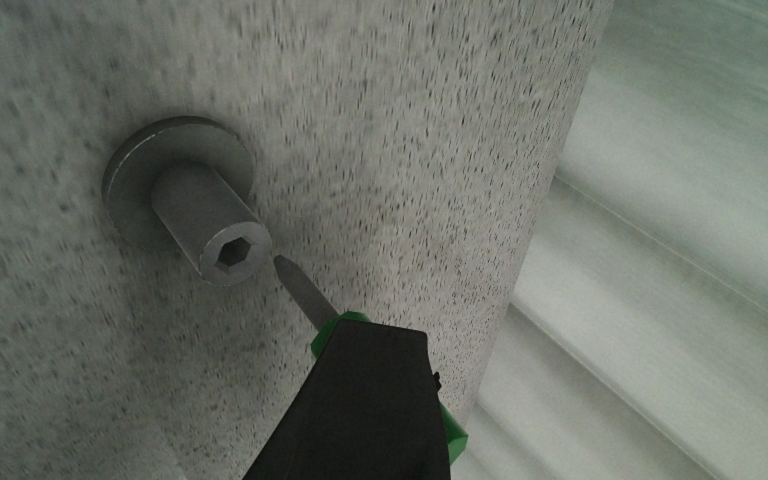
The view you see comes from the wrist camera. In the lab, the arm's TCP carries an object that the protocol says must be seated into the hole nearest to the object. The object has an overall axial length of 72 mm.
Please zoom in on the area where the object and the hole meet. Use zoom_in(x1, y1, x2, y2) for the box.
zoom_in(200, 170, 360, 330)
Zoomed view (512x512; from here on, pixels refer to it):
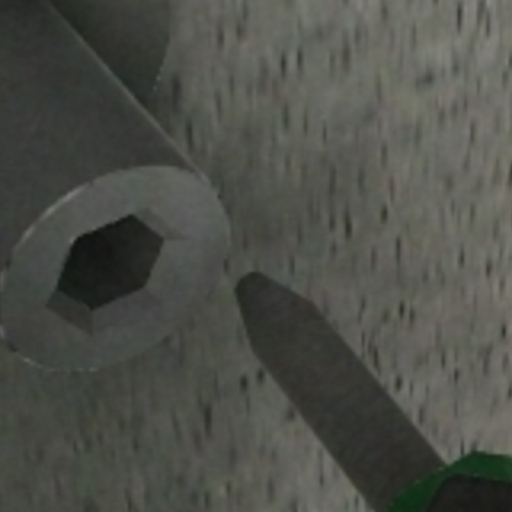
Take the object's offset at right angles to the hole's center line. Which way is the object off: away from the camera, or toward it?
away
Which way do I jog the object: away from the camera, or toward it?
toward
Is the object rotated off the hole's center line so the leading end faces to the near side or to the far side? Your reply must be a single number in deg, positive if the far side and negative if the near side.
0
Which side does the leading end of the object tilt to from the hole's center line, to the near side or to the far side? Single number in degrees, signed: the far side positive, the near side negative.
0
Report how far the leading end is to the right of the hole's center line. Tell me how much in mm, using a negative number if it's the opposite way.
8.1
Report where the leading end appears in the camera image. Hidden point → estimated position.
(248, 283)
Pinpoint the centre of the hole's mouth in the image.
(119, 273)
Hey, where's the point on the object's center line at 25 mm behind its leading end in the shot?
(395, 469)
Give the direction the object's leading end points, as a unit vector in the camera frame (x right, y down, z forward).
[-0.59, -0.59, 0.55]
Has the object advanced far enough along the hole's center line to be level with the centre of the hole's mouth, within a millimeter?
no
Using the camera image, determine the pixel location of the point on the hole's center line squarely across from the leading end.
(141, 301)
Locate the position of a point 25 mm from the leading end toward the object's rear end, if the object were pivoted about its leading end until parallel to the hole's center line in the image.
(403, 462)
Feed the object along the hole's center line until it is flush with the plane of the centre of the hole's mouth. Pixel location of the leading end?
(225, 256)
